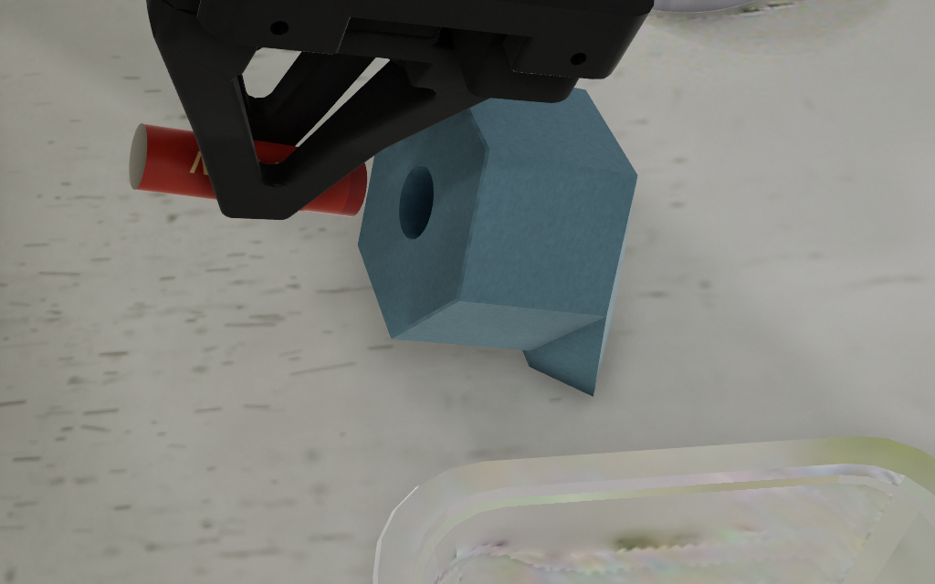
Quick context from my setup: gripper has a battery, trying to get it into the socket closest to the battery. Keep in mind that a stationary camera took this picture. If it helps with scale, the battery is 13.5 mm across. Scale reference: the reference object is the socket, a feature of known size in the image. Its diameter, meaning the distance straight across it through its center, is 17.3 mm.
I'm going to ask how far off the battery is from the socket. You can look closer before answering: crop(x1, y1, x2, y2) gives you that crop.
crop(170, 0, 550, 380)
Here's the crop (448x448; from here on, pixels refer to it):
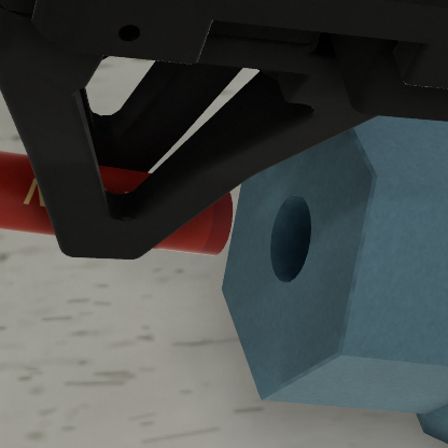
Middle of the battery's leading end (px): (223, 220)
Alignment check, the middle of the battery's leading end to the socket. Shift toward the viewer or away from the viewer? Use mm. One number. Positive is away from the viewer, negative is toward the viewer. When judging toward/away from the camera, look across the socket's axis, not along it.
4.0
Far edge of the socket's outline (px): (271, 235)
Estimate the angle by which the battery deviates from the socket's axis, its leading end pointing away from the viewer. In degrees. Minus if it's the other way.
0
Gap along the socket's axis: 16.4 mm
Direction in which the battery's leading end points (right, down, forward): [0.87, 0.09, 0.49]
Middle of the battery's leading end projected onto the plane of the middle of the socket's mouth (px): (300, 232)
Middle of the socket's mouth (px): (290, 238)
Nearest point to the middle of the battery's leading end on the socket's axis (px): (213, 227)
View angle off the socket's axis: 64 degrees
